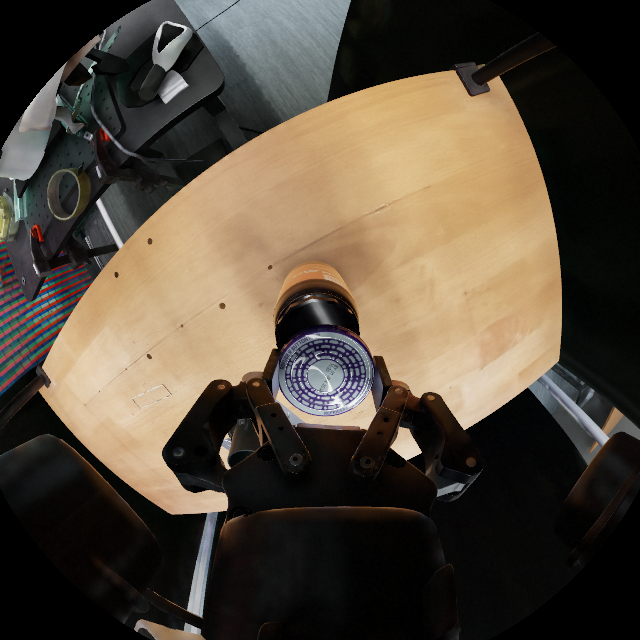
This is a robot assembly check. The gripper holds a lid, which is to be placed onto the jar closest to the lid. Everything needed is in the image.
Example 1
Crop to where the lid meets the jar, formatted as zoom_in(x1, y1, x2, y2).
zoom_in(220, 270, 420, 470)
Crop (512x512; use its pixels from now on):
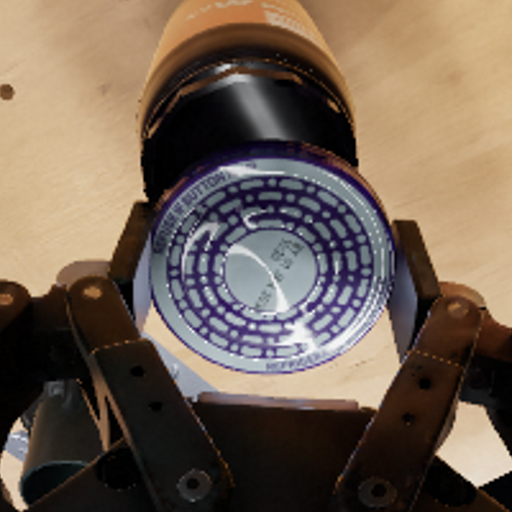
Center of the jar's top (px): (251, 177)
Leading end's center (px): (270, 258)
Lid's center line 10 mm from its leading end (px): (270, 274)
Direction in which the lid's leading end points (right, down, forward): [0.01, -0.24, 0.97]
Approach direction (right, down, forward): [-0.05, -0.38, 0.92]
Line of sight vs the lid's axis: 26°
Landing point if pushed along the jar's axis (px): (267, 234)
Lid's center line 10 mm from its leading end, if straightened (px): (272, 279)
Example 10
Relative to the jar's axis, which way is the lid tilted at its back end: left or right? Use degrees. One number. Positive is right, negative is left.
-2
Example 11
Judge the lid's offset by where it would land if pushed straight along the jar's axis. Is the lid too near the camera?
No
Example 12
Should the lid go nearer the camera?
Yes
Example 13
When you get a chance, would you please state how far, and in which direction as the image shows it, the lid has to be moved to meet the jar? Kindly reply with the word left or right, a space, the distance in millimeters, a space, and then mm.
left 2.7 mm
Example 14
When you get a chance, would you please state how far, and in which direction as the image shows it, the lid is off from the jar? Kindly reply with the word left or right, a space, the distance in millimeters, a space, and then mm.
right 2.7 mm
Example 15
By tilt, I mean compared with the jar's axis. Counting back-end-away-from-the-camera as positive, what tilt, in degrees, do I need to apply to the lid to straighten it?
9 degrees
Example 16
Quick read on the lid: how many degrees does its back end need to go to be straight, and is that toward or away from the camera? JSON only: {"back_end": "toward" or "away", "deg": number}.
{"back_end": "away", "deg": 9}
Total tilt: 9°
